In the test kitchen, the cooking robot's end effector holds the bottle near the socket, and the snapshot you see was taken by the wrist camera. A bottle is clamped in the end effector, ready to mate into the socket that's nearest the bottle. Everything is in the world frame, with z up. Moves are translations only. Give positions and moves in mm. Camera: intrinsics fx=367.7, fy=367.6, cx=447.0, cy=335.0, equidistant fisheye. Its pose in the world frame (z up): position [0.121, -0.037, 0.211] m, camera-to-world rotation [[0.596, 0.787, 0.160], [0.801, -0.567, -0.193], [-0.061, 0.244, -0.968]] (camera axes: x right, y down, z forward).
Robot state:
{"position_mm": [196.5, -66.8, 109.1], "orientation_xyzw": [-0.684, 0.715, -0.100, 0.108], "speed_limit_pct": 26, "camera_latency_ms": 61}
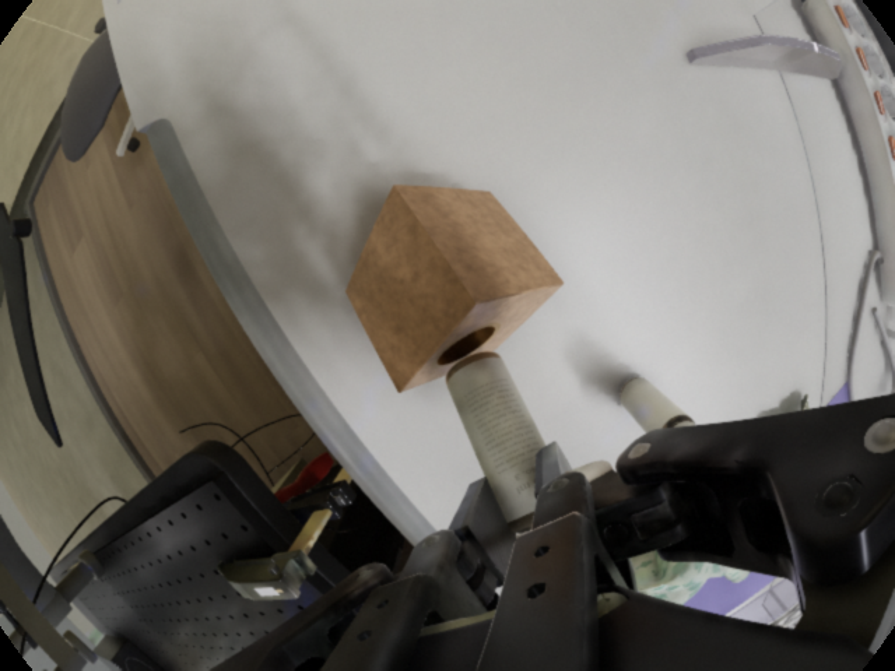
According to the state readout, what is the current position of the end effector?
[196.5, -66.8, 109.1]

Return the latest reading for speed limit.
26%
